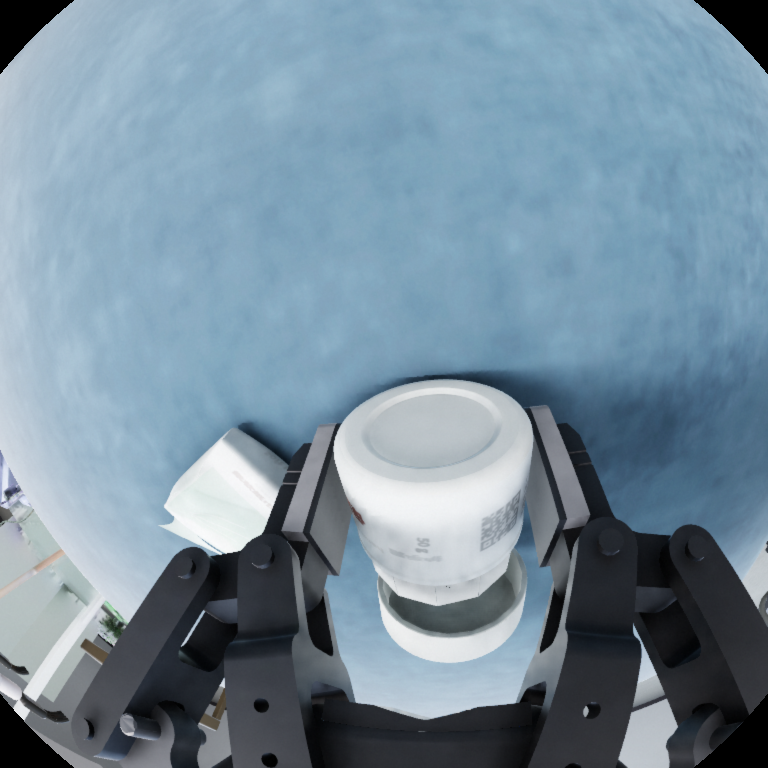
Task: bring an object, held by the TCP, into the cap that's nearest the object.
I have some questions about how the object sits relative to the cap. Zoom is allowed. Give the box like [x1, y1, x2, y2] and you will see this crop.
[280, 320, 620, 660]
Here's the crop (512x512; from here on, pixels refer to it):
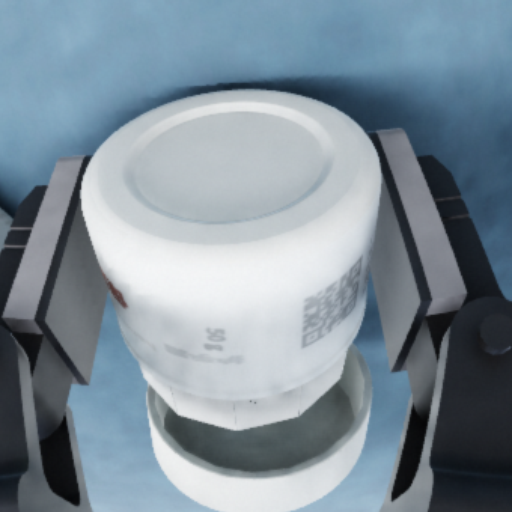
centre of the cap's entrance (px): (259,383)
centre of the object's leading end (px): (244,336)
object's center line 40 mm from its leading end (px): (231,196)
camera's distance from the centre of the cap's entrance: 12.4 cm
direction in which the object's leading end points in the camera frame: [0.16, 0.88, 0.44]
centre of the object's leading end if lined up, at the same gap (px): (259,347)
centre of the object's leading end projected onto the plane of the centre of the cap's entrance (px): (245,372)

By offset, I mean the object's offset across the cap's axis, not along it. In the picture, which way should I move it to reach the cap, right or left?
right

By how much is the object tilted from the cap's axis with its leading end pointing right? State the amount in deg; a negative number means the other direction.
+1

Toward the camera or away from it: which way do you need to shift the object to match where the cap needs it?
Toward

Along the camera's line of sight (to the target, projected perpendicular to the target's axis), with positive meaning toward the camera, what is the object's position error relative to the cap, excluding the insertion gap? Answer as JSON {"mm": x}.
{"mm": -4}

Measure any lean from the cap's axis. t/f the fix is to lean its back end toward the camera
false

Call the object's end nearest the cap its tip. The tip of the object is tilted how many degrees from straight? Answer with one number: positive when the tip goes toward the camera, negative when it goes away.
-8°
